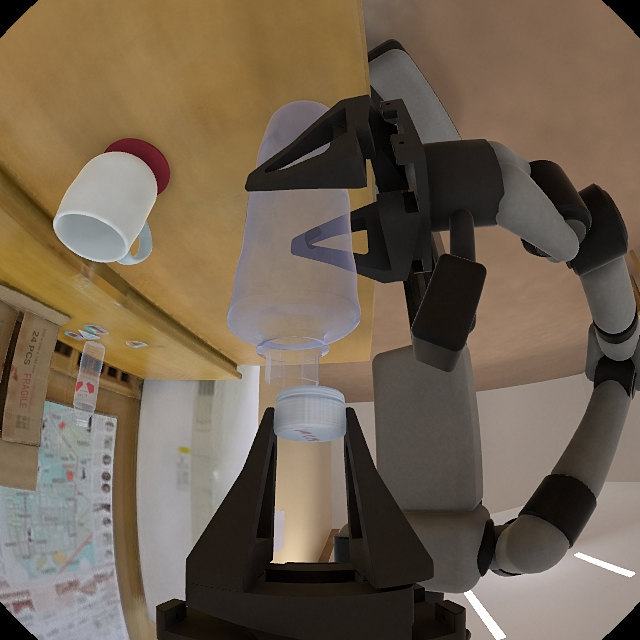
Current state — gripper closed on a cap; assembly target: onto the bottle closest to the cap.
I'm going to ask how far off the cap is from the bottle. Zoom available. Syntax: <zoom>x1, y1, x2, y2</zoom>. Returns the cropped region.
<zoom>250, 330, 400, 480</zoom>
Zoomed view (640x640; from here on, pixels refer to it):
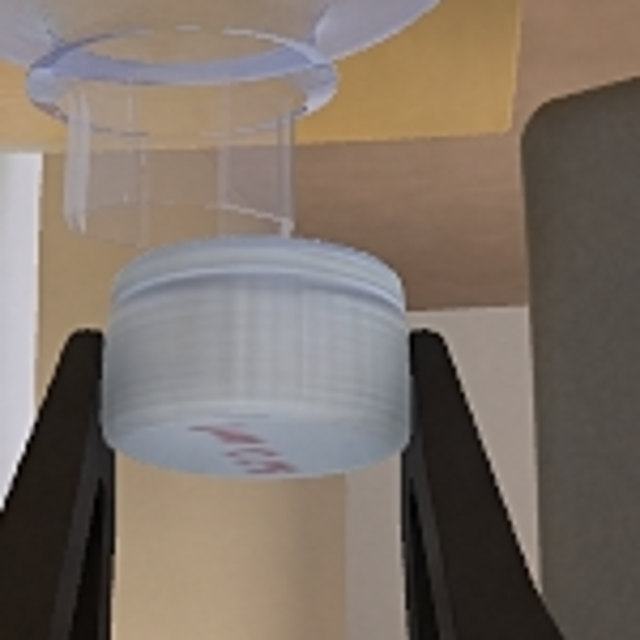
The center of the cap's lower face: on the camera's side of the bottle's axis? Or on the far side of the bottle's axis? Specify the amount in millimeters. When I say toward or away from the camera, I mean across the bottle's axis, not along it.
Can't tell exactly from this view: somewhere between 7 mm to the camera's side and 3 mm to the far side. A closer look or another angle would help.
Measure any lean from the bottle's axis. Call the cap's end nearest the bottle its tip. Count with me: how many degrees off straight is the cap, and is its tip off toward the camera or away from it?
11 degrees, away from the camera.
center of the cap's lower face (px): (257, 289)
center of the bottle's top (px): (179, 229)
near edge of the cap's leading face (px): (263, 233)
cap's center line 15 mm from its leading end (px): (256, 419)
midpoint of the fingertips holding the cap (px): (256, 349)
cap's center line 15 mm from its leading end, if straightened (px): (257, 423)
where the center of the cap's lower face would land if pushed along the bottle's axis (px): (258, 224)
